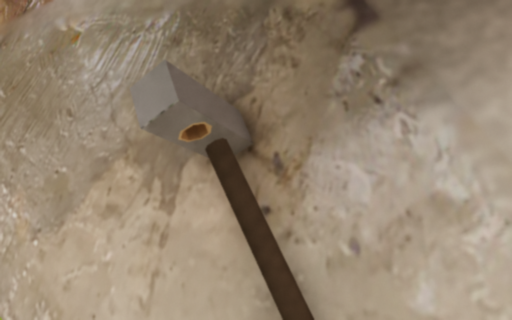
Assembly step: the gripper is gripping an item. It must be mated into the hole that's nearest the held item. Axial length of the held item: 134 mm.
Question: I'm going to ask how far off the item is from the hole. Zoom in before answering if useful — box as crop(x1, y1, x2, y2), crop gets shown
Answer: crop(160, 90, 300, 230)
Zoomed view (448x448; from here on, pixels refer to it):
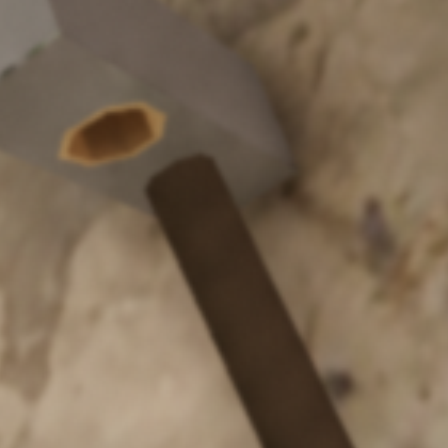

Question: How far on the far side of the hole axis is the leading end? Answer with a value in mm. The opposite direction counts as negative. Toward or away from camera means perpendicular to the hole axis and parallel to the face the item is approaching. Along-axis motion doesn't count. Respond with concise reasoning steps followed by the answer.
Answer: Leading end at (179, 173), hole at (112, 136)
Gap along the axis ≈ 13.0 mm
Pushed straight in, it lands at (154, 109)
Its miss has a component of 11.9 px towards the camera
Scale that way ≈ 3.49 px/mm
Offset = 11.9 / 3.49 = 3.4 mm
=> -3.4

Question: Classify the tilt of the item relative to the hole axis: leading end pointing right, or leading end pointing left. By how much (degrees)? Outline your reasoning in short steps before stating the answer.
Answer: Leading end at (179, 173)
30 mm back along its center line: (258, 342)
If it were straight, that would be at (241, 340)
The difference has a component of 16.6 px right
At about 6.83 px/mm, that's 16.6 / 6.83 = 2.4 mm
Its tail end leans asin(2.4 / 30) = 5° that way, so its leading end points left
=> 5° left

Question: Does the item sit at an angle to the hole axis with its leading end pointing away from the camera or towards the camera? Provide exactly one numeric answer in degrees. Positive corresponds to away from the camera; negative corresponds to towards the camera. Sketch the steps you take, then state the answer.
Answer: If it were straight, the item would be seen about 59° from end-on
It's seen about 67° from end-on
Its tail end leans 67 - 59 = 8° away from the camera, so its leading end points towards the camera
=> -8

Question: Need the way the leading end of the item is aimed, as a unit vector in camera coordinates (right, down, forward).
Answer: [-0.43, -0.85, 0.31]

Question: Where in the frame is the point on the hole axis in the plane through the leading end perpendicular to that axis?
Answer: (135, 201)
